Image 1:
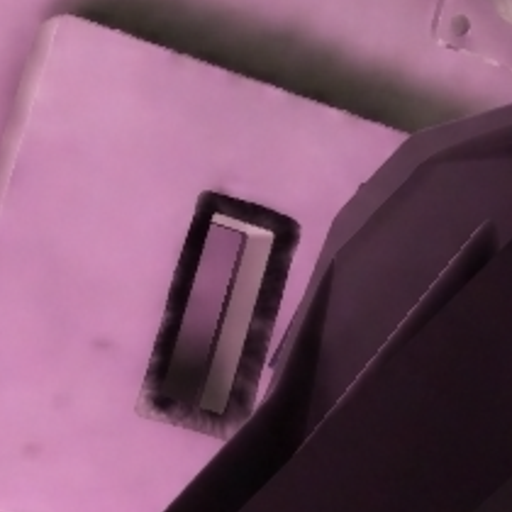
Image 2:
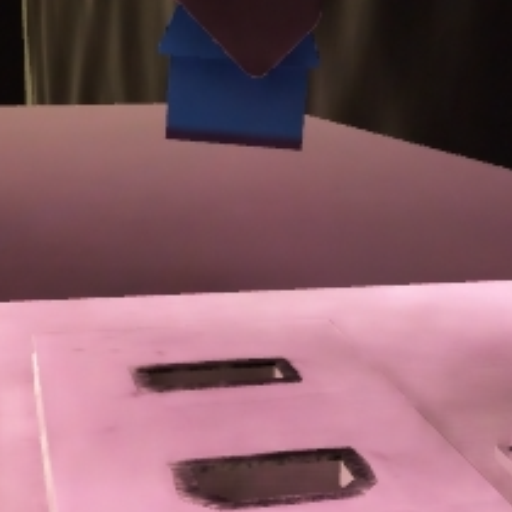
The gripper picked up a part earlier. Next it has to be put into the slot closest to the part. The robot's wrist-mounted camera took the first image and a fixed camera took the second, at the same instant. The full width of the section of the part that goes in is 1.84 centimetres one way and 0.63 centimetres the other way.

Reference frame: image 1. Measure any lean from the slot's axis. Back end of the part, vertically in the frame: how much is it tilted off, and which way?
3.7°, up

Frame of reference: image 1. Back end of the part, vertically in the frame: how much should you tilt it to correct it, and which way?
3.7°, down

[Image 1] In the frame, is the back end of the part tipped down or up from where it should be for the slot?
up

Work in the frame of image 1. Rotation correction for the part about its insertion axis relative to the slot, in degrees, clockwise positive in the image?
-13.0

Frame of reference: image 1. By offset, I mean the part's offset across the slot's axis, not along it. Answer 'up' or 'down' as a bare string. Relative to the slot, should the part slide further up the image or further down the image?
down
